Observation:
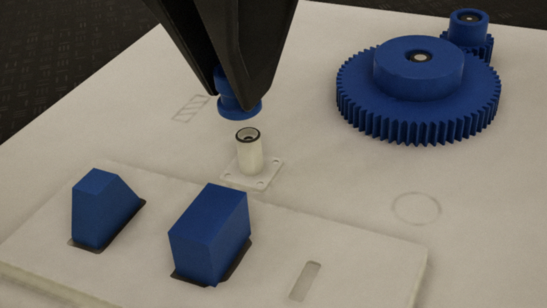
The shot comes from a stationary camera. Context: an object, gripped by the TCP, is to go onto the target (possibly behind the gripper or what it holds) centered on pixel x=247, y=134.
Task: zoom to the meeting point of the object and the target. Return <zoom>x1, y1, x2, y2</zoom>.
<zoom>180, 80, 280, 180</zoom>
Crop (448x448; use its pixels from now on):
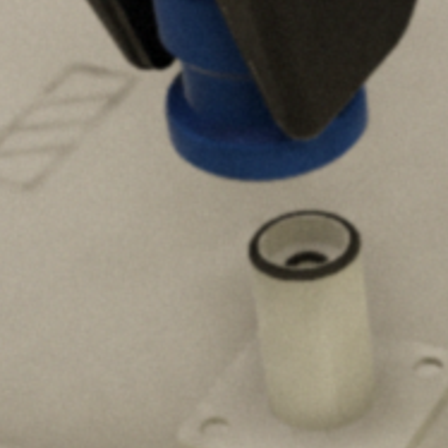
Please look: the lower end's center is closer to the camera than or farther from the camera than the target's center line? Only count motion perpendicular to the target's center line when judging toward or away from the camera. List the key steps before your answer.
Lower end at [269, 127], target at [303, 241]
Gap along the axis ≈ 8.6 mm
Pushed straight on, it lands at [280, 223]
Its miss has a component of 20.6 px farther from the camera
Scale that way ≈ 7.78 px/mm
Offset = 20.6 / 7.78 = 2.6 mm
So: Farther
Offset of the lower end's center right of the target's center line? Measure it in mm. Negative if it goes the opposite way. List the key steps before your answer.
Lower end at [269, 127], target at [303, 241]
Gap along the axis ≈ 8.6 mm
Pushed straight on, it lands at [280, 223]
Its miss has a component of 20.5 px left
Scale that way ≈ 13.39 px/mm
Offset = 20.5 / 13.39 = 1.5 mm
So: -1.5
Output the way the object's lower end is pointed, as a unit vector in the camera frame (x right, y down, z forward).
[0.06, 0.78, 0.62]
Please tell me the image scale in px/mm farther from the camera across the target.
7.9
